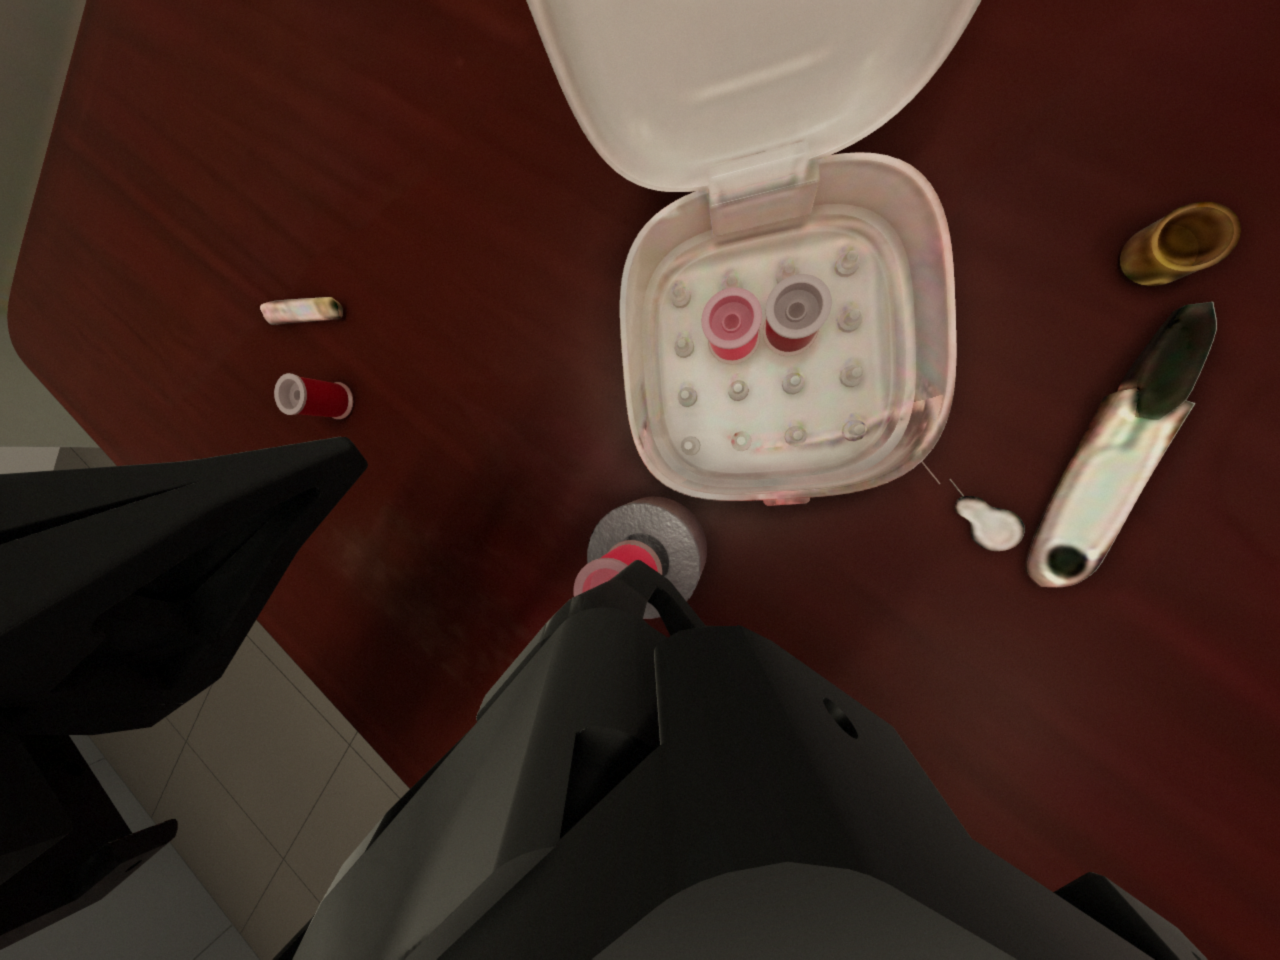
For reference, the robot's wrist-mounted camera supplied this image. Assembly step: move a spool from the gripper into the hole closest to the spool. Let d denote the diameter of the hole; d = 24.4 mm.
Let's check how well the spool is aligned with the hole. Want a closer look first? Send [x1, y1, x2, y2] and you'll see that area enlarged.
[600, 490, 730, 620]
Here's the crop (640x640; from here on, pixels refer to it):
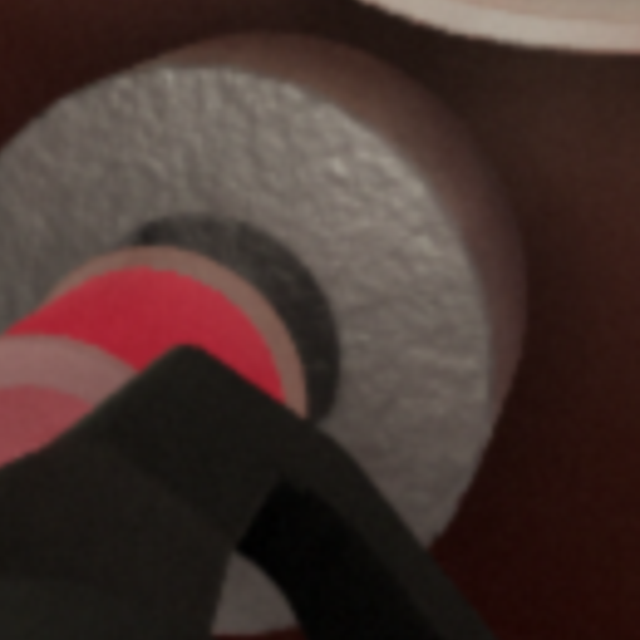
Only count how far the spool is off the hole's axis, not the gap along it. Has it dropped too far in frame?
No
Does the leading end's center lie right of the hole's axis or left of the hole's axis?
right
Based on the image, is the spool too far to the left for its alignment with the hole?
No
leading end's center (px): [162, 391]
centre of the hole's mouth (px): [202, 351]
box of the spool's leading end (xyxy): [22, 243, 309, 539]
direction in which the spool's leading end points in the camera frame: [0.27, -0.06, 0.96]
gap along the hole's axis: 22 mm
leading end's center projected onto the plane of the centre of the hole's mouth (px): [233, 322]
